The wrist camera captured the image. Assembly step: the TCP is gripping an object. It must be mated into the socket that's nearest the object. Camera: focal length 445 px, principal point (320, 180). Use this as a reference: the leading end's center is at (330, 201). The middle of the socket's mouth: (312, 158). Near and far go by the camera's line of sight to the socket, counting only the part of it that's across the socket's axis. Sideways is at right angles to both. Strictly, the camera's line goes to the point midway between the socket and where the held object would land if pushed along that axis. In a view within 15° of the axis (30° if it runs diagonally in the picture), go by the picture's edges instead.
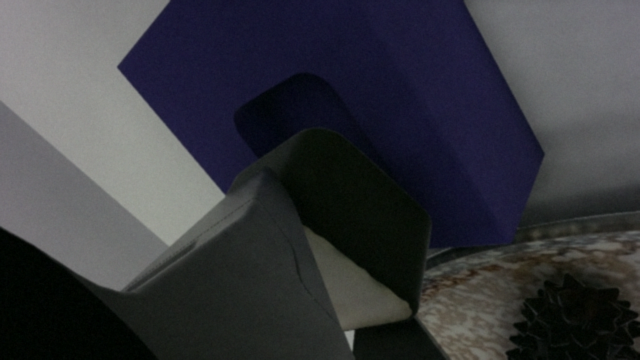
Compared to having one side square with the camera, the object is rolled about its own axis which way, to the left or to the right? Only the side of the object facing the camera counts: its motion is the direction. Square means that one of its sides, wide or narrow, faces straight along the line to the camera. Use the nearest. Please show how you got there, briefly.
Across its leading end, its midline runs from (268, 150) to (384, 245)
Square to the camera, that would run from (253, 174) to (408, 229)
So it's rolled about 31° to the right
Final answer: Right
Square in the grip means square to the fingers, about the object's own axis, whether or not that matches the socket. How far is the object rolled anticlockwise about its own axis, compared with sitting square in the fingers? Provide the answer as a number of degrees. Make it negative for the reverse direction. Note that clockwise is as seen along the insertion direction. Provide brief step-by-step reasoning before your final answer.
Across its leading end, its midline runs from (268, 150) to (384, 245)
Square in the fingers, that would run from (273, 147) to (378, 247)
So it's rolled about 6° anticlockwise
Final answer: 6
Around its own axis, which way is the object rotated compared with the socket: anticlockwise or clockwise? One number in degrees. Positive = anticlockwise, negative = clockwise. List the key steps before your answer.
Across its leading end, its midline runs from (268, 150) to (384, 245)
Matched to the socket, that would run from (273, 147) to (378, 247)
So it's rolled about 5° anticlockwise
Final answer: 5
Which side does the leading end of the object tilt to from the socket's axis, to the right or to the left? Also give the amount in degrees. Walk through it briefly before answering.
Leading end at (330, 201)
10 mm back along its center line: (318, 233)
If it were straight, that would be at (308, 229)
The difference has a component of 10.5 px to the right
At about 4.24 px/mm, that's 10.5 / 4.24 = 2.5 mm
Its back end leans asin(2.5 / 10) = 14° that way, so its leading end points to the left
Final answer: Left, 14°
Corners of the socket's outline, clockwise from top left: (224, 115), (316, 61), (416, 208), (310, 225)
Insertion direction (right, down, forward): [0.52, -0.62, 0.58]
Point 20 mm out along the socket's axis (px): (268, 208)
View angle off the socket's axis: 53°
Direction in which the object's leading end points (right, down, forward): [0.28, -0.73, 0.63]
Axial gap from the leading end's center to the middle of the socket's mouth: 9.1 mm
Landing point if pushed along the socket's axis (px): (347, 178)
